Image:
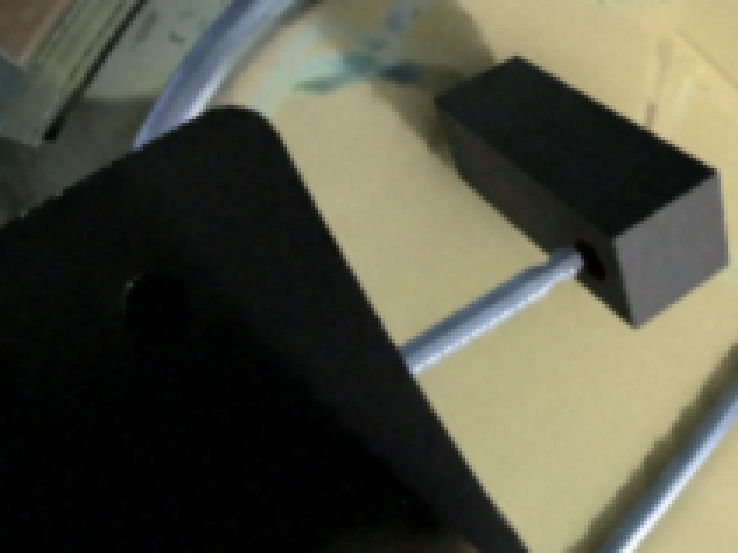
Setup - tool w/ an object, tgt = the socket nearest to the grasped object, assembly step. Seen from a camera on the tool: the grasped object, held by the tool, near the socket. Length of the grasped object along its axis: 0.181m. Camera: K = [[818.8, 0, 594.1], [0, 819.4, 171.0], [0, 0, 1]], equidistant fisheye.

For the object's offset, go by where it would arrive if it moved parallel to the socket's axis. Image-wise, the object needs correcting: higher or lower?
Lower
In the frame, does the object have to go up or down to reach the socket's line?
It has to go down in the frame.
